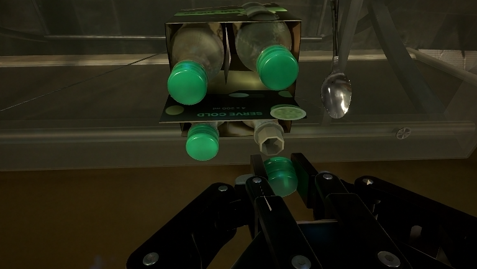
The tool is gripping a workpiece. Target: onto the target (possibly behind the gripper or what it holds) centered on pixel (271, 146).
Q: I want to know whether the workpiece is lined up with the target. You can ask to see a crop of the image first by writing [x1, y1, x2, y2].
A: [210, 100, 310, 200]
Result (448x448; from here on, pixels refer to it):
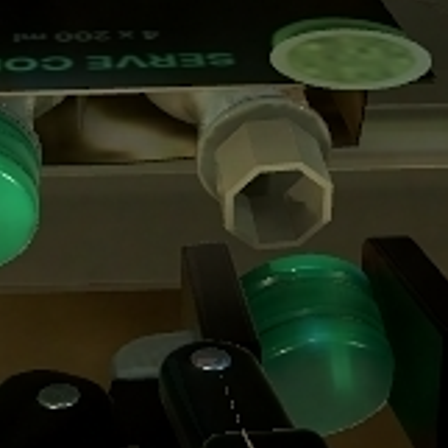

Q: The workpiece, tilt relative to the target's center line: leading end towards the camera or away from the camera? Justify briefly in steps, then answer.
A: Leading end at (294, 305)
10 mm back along its center line: (306, 356)
If it were straight, that would be at (307, 350)
The difference has a component of 5.2 px away from the camera
At about 4.51 px/mm, that's 5.2 / 4.51 = 1.2 mm
Its rear end leans asin(1.2 / 10) = 7° that way, so its leading end points towards the camera
Answer: towards

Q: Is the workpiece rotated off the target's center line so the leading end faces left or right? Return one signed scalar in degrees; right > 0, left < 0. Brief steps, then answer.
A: Leading end at (294, 305)
10 mm back along its center line: (306, 356)
If it were straight, that would be at (307, 350)
The difference has a component of 2.3 px left
At about 6.55 px/mm, that's 2.3 / 6.55 = 0.4 mm
Its rear end leans asin(0.4 / 10) = 2° that way, so its leading end points right
Answer: 2

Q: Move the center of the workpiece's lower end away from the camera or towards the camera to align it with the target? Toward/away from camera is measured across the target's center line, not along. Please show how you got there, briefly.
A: Leading end at (294, 305), target at (278, 207)
Gap along the axis ≈ 22.3 mm
Pushed straight on, it lands at (271, 217)
Its miss has a component of 7.9 px away from the camera
Scale that way ≈ 4.33 px/mm
Offset = 7.9 / 4.33 = 1.8 mm
Answer: towards
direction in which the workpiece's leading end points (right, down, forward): [-0.06, -0.67, 0.74]
